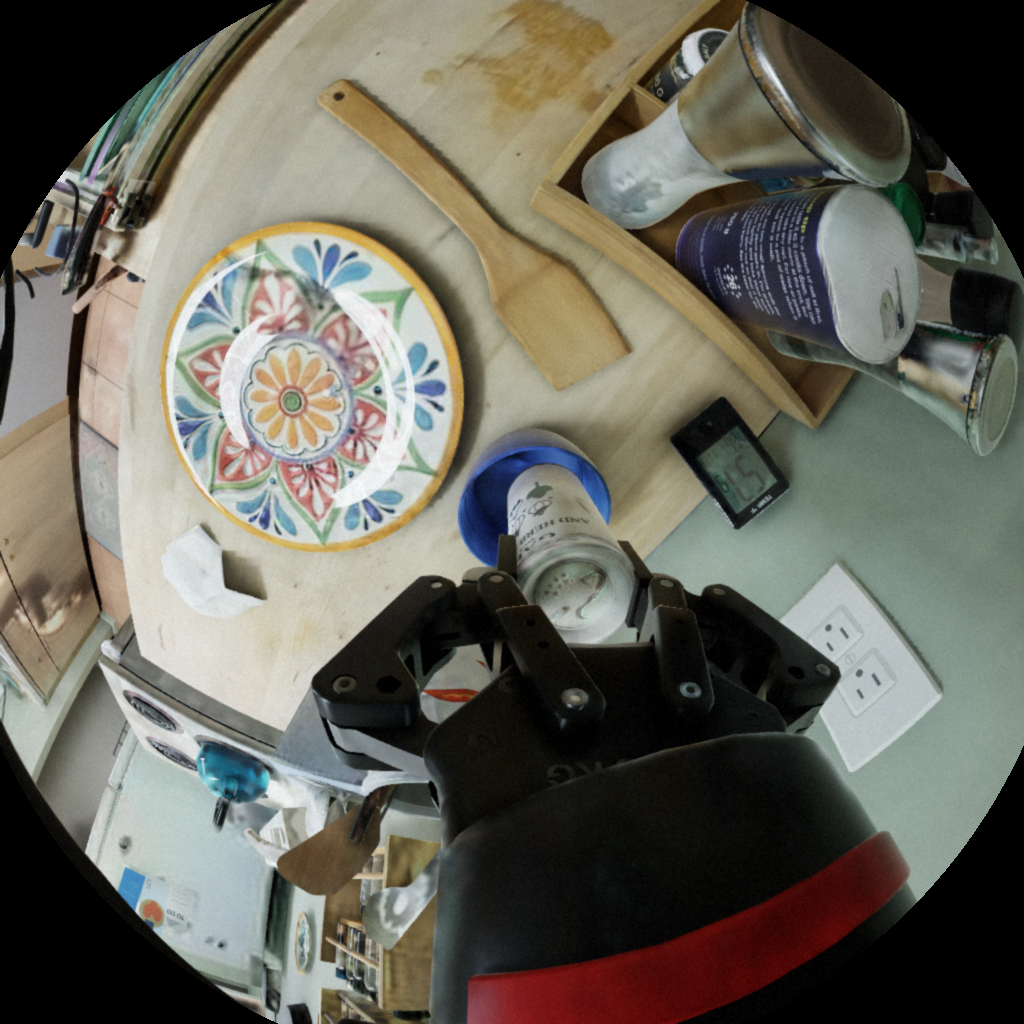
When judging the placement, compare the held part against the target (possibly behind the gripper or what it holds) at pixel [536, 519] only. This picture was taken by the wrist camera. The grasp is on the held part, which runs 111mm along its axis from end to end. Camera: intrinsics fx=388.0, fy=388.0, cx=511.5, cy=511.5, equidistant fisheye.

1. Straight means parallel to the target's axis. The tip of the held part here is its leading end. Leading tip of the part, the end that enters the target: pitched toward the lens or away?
Away

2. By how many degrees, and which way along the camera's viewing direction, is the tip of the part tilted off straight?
11° away from the camera

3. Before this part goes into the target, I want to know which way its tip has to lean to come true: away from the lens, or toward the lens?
Toward the lens

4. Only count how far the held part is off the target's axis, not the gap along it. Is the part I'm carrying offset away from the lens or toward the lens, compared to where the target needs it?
It's offset toward the lens.

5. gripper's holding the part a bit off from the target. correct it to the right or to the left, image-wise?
to the left

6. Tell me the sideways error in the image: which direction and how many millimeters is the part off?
Right, 9.5 mm

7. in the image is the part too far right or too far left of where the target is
too far right
